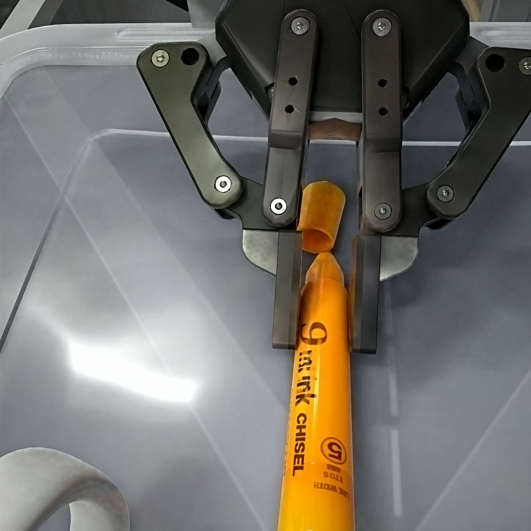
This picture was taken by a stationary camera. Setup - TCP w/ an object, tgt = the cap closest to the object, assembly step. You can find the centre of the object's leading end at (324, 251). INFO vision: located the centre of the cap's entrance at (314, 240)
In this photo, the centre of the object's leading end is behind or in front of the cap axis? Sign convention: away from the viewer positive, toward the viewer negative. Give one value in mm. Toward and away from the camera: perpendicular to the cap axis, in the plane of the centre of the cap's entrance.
0.2
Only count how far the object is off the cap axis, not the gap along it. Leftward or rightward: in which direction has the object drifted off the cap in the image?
Rightward
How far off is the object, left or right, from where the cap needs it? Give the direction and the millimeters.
4.8 mm right
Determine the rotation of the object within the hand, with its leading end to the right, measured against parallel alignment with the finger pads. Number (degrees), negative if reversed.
0
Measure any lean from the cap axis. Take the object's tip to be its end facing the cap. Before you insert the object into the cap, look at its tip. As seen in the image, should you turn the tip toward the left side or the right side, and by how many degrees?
The right side, 6 degrees
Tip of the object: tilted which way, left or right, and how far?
6° to the left
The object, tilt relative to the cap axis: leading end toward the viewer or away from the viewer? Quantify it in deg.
Away, 13°
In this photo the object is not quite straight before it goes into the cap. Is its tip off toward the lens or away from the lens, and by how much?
Away from the lens, 13°
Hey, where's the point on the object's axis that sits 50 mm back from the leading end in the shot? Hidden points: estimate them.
(321, 345)
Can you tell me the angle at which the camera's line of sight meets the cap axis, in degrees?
50°
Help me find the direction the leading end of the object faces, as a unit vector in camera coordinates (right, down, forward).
[0.10, -0.63, 0.77]
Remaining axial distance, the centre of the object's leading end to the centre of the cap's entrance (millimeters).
4.2 mm
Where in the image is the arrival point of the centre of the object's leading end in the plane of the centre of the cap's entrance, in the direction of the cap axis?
(326, 243)
